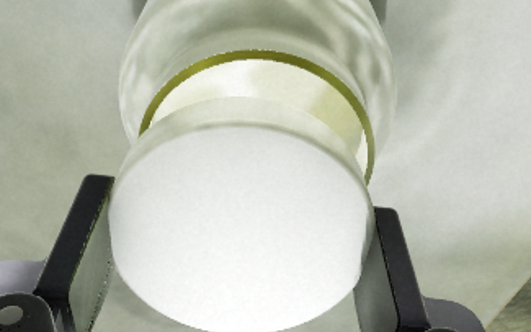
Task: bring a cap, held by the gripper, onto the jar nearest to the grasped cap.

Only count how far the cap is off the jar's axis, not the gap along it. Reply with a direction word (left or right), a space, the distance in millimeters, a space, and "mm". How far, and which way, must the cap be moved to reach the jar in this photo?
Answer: right 3.0 mm

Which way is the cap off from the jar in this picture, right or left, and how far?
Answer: Left, 3.0 mm

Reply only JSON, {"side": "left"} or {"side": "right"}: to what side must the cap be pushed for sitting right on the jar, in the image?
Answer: {"side": "right"}

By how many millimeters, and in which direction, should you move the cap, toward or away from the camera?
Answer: 10.9 mm toward the camera

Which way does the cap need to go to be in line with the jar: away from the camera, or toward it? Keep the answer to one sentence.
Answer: It needs to go toward the camera.

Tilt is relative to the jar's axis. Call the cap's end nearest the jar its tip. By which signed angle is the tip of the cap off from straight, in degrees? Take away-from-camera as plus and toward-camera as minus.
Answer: +4.5°

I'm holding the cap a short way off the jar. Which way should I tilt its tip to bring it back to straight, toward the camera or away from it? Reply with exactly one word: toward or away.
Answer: toward
